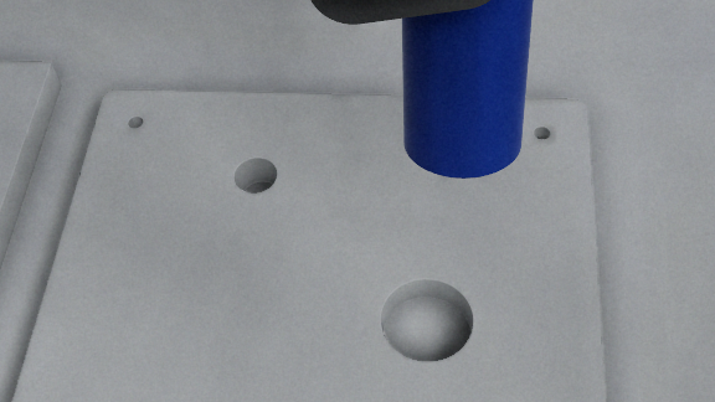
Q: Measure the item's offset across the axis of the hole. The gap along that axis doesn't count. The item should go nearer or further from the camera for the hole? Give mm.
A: Further, 1 mm.
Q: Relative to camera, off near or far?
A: Near
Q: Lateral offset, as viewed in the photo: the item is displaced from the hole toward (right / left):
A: Right
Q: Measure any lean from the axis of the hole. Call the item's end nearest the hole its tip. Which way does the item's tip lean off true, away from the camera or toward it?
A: Toward
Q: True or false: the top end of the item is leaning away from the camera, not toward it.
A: True
